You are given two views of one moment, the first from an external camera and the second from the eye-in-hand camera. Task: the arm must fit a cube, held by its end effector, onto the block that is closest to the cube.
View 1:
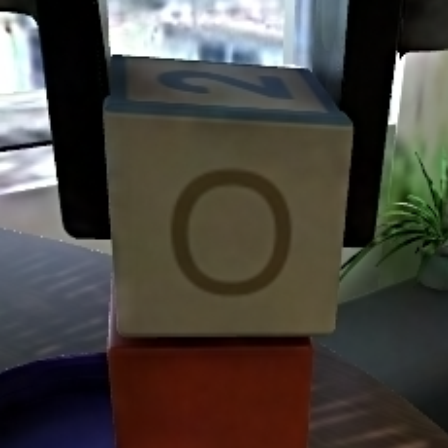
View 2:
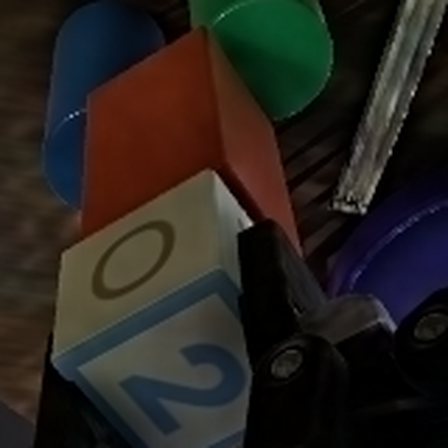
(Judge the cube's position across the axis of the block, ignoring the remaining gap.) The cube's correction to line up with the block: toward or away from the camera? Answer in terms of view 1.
Away
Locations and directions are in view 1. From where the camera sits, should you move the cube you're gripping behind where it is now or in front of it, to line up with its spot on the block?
Behind
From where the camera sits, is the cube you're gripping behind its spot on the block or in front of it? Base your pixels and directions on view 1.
In front
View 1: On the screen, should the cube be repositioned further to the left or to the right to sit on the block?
It should be repositioned further to the left.
